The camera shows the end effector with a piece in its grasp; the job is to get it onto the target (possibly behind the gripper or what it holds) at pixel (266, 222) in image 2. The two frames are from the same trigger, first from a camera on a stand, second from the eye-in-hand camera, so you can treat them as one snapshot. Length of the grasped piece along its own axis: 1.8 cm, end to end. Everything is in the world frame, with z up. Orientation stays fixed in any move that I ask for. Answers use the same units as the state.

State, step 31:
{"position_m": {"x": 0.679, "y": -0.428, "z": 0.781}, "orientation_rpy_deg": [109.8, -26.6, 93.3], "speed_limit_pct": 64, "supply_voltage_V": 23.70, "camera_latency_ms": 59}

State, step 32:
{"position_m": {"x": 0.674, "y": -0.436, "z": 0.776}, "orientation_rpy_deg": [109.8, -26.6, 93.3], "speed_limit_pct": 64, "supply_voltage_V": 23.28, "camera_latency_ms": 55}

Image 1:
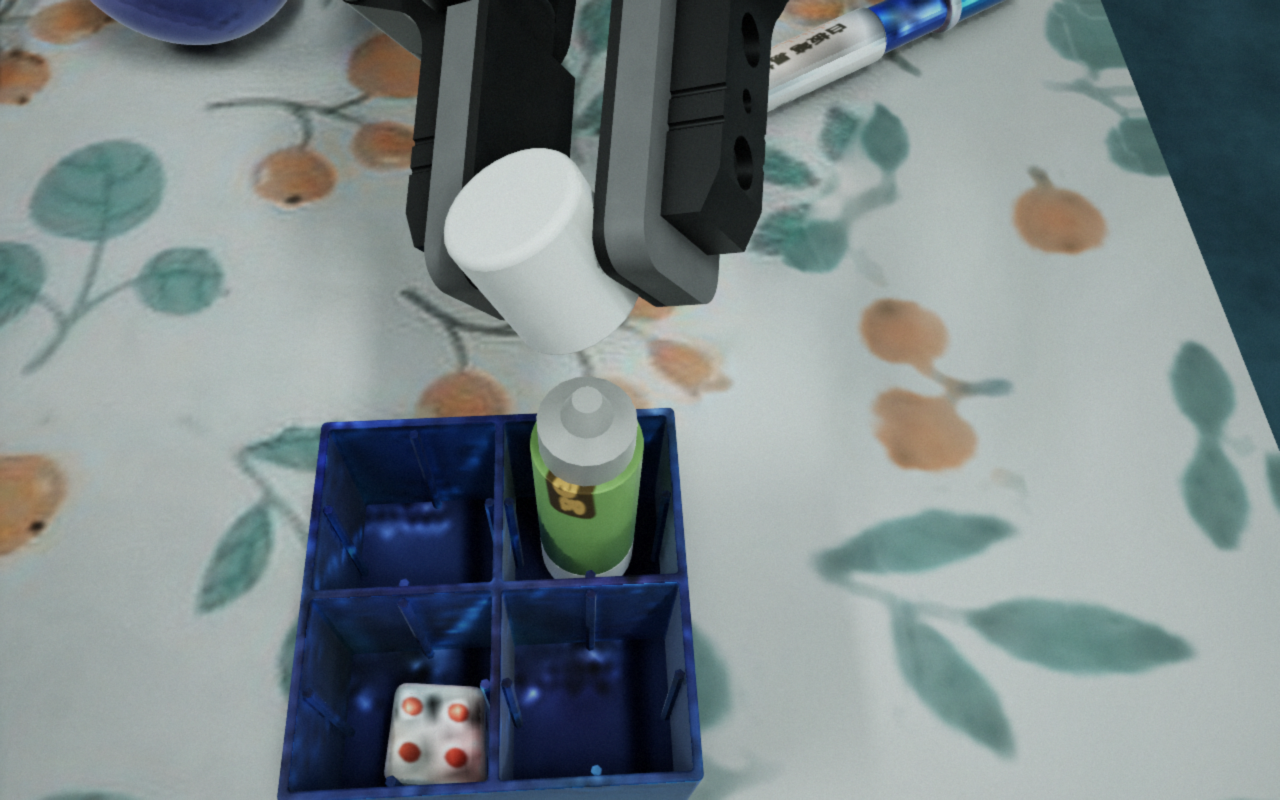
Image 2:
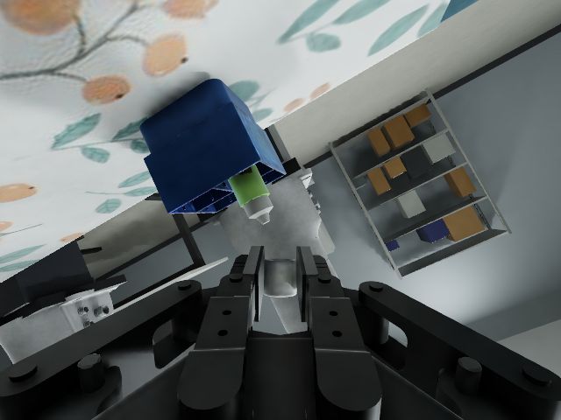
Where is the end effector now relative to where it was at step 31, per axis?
{"x": -0.005, "y": -0.008, "z": -0.005}
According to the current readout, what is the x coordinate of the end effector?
0.674
